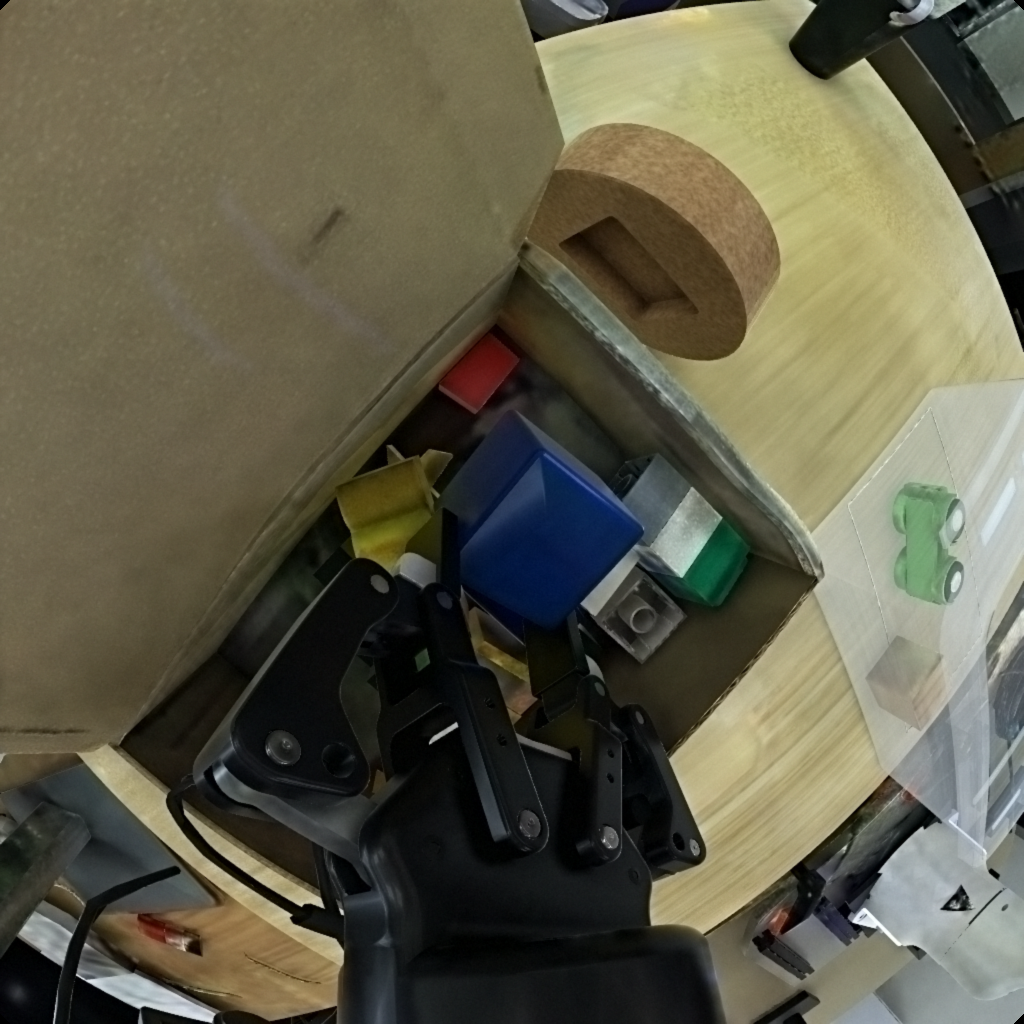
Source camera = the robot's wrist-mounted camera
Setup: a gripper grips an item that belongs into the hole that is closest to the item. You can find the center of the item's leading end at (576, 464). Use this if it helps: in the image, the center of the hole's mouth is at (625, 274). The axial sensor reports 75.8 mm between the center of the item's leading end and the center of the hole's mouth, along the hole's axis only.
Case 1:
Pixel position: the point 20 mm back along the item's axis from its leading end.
(538, 508)
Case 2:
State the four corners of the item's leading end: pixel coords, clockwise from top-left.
(509, 405), (600, 477), (649, 531), (542, 445)
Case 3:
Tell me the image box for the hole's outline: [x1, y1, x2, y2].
[556, 214, 701, 321]
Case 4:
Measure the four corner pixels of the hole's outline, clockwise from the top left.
(556, 244), (612, 214), (701, 313), (635, 321)
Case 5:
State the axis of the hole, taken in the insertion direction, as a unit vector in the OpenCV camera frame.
[0.59, -0.81, -0.01]
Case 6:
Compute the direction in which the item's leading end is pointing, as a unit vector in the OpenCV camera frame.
[0.63, -0.74, -0.23]
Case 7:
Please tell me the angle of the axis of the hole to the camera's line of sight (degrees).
61
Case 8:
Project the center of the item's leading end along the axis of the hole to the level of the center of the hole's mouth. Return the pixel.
(691, 304)
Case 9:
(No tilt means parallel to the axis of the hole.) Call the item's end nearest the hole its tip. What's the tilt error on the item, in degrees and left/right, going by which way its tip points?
4° right
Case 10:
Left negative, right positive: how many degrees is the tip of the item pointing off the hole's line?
4°
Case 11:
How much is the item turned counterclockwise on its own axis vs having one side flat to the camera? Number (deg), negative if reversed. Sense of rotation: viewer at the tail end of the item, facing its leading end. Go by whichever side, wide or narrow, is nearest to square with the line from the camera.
-28
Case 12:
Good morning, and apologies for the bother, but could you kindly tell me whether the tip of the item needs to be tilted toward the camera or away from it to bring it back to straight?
Away
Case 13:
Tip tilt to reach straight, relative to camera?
13° away from the camera.
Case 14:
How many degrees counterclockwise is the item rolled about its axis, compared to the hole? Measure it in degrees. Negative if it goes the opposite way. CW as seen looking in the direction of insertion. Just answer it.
-1
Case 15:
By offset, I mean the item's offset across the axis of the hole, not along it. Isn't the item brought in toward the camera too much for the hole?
Yes
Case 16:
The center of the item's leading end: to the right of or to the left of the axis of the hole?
Right
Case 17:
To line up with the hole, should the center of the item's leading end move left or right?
Left
